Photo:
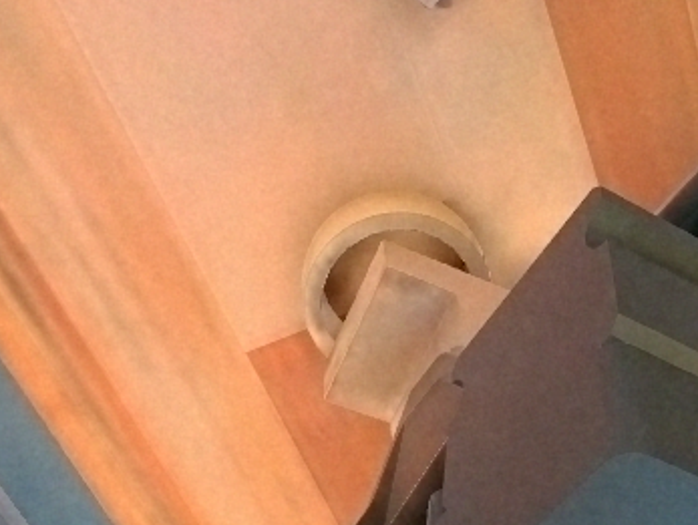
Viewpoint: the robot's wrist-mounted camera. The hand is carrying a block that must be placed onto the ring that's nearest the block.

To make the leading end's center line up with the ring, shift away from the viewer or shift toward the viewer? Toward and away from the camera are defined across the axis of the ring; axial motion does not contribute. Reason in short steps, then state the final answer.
Leading end at (418, 328), ring at (399, 302)
Gap along the axis ≈ 12.2 mm
Pushed straight on, it lands at (413, 304)
Its miss has a component of 4.9 px away from the viewer
Scale that way ≈ 4.27 px/mm
Offset = 4.9 / 4.27 = 1.1 mm
Answer: Toward
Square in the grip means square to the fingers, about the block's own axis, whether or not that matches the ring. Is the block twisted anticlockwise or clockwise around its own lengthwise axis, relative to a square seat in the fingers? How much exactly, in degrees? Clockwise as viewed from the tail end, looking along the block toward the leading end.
Anticlockwise, 3 degrees
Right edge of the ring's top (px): (492, 282)
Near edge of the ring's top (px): (379, 213)
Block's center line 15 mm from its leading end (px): (425, 361)
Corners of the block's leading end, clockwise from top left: (382, 237), (514, 291), (452, 410), (323, 365)
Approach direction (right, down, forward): [-0.17, -0.41, 0.90]
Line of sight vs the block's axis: 25 degrees
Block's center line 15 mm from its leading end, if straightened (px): (427, 362)
